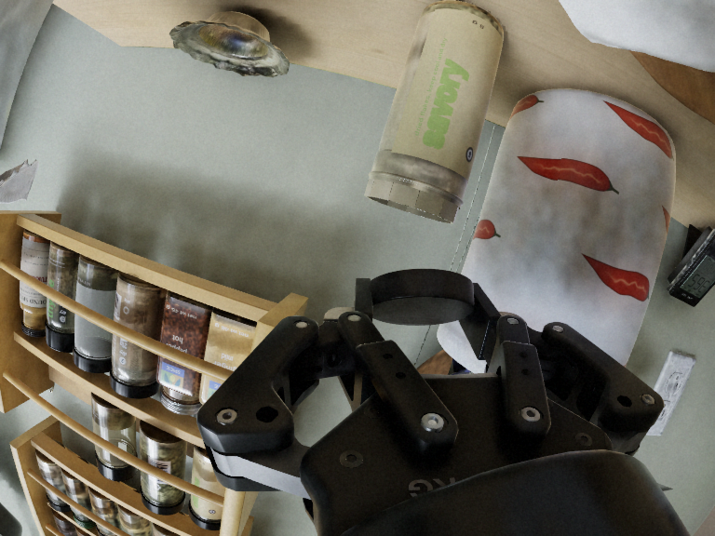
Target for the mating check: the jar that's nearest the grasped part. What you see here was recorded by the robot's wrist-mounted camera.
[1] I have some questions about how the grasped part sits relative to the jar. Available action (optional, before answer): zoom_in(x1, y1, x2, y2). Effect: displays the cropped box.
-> zoom_in(320, 130, 590, 400)
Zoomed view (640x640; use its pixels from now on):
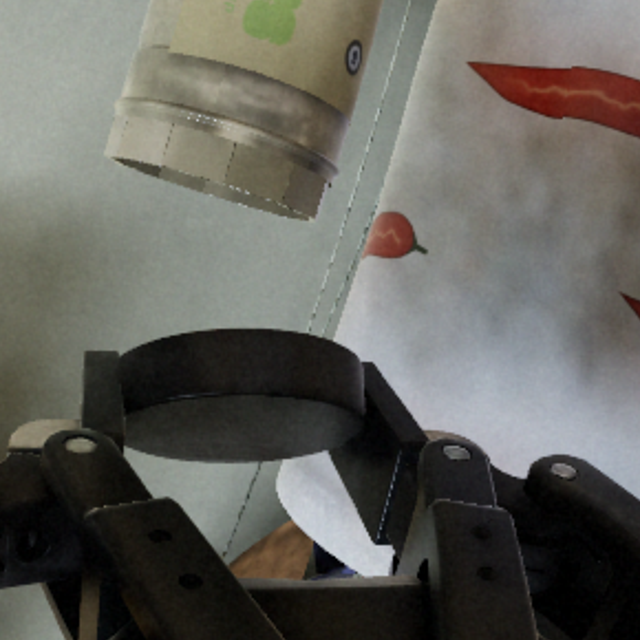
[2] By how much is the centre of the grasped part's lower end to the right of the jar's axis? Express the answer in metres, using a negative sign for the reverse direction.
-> 0.0158
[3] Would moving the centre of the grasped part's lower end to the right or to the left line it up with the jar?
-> Left
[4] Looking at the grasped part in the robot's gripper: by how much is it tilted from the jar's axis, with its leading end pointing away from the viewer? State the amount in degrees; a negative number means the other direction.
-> 29
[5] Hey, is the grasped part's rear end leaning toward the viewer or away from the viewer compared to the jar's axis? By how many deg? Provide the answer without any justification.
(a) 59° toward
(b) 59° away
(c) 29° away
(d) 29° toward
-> d
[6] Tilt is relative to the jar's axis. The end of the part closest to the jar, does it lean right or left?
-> It leans left.
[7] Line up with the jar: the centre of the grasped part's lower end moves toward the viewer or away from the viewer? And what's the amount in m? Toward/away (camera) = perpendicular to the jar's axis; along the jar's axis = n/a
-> Unclear from this view: somewhere between 0.0170 m toward and 0.0060 m away. I'd look again from closer, or from another side.
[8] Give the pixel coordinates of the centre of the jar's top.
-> (211, 189)
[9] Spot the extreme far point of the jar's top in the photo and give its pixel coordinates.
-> (213, 196)
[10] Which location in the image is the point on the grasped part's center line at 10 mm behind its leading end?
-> (236, 425)
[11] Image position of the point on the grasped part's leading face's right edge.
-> (357, 379)
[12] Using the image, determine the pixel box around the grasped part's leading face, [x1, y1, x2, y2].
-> [109, 327, 361, 413]
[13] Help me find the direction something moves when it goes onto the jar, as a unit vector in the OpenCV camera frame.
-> [0.29, -0.95, -0.13]
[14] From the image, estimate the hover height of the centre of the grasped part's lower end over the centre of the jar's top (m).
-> 0.0336 m
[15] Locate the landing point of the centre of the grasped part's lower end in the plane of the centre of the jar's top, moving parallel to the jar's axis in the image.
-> (288, 213)
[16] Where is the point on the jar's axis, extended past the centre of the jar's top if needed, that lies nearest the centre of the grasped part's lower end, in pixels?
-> (160, 351)
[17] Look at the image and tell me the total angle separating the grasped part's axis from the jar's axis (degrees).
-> 34°
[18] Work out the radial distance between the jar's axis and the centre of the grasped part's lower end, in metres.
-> 0.0158 m
